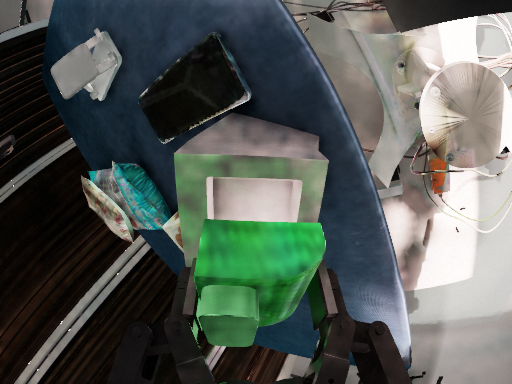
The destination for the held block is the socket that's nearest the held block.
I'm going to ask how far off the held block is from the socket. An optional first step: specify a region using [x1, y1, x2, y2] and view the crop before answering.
[150, 150, 380, 380]
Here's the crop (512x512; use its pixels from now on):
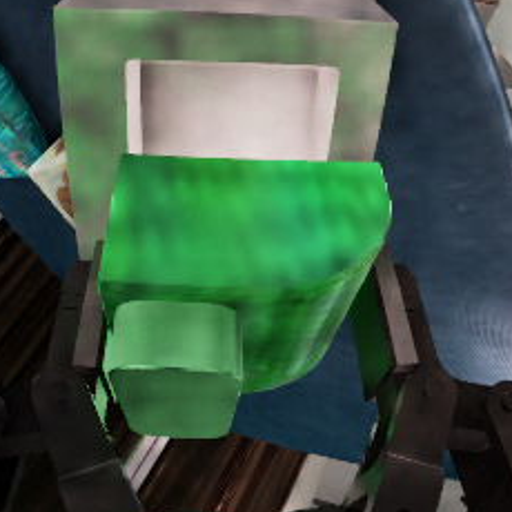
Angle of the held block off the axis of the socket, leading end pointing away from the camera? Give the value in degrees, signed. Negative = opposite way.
-15
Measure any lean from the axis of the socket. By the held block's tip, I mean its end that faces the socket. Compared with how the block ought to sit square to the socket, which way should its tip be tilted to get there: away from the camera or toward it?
Away from the camera
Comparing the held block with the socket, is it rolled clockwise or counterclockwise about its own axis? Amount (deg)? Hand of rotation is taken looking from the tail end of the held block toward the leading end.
clockwise, 1 degree
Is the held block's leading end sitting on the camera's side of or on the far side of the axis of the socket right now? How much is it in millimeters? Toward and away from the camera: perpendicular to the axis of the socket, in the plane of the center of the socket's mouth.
far side, 4.1 mm
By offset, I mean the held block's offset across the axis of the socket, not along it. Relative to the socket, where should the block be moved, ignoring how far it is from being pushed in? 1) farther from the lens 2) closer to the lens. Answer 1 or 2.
2
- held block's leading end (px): (241, 239)
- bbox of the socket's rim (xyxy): [125, 57, 341, 247]
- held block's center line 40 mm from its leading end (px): (245, 375)
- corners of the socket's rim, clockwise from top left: (125, 57), (341, 67), (312, 247), (134, 242)
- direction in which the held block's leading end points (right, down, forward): [-0.02, -0.63, 0.77]
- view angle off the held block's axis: 55 degrees
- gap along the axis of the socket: 33.0 mm
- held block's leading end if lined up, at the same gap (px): (230, 228)
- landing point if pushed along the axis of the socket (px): (237, 174)
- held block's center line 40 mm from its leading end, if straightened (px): (248, 354)
